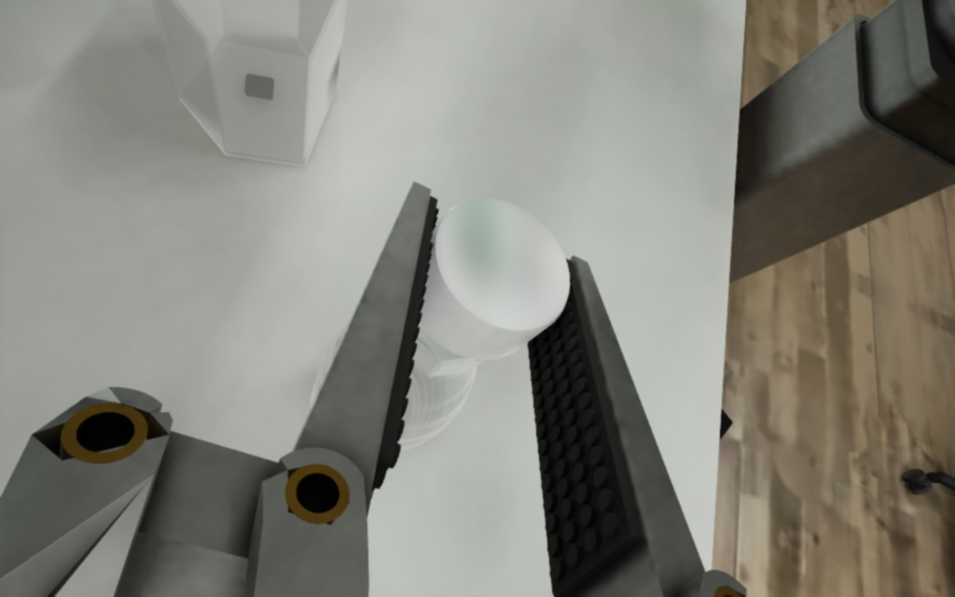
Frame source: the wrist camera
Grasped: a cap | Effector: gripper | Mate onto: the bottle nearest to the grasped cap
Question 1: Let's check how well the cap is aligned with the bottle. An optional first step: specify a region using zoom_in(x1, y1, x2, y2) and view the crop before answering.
zoom_in(330, 170, 540, 380)
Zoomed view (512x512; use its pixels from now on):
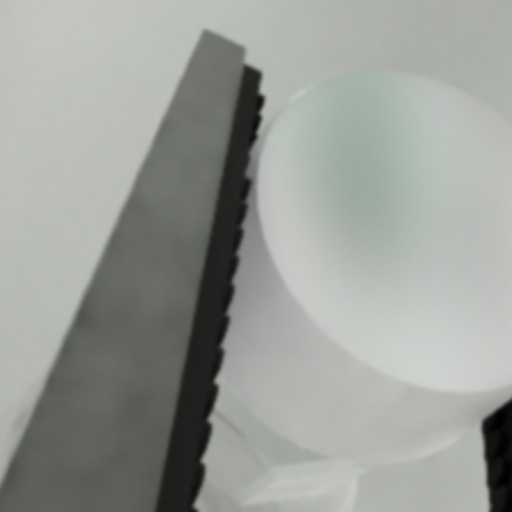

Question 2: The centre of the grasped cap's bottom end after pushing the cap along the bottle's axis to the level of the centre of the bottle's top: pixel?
x=313, y=343

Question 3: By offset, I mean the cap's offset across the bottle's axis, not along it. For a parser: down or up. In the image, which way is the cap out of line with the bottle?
up

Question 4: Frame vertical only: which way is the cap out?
Toward the top

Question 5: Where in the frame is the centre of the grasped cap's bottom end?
x=346, y=312

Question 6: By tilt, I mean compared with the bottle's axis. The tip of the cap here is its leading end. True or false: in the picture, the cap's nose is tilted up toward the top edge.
False

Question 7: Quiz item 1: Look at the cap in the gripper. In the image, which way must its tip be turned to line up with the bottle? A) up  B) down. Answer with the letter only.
A

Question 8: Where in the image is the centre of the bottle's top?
x=303, y=354

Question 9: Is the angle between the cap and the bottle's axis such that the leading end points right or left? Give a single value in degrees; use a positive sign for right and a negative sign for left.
-5

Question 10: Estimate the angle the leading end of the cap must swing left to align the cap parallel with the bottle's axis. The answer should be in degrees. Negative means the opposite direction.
-5

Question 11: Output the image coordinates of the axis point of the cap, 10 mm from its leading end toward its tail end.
x=388, y=266
